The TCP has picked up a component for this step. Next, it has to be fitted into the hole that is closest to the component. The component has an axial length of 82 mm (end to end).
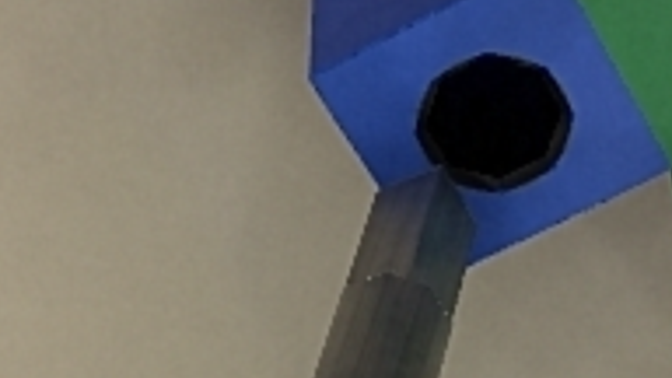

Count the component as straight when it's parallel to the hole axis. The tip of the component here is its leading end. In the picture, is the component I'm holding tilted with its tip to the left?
No
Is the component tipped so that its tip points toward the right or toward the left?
Its tip points toward the right.
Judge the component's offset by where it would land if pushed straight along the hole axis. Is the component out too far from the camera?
Yes
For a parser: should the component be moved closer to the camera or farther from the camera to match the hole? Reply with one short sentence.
It should be moved closer to the camera.
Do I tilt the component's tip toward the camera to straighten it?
No.
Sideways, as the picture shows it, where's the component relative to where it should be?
Too far left
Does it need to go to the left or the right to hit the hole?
right
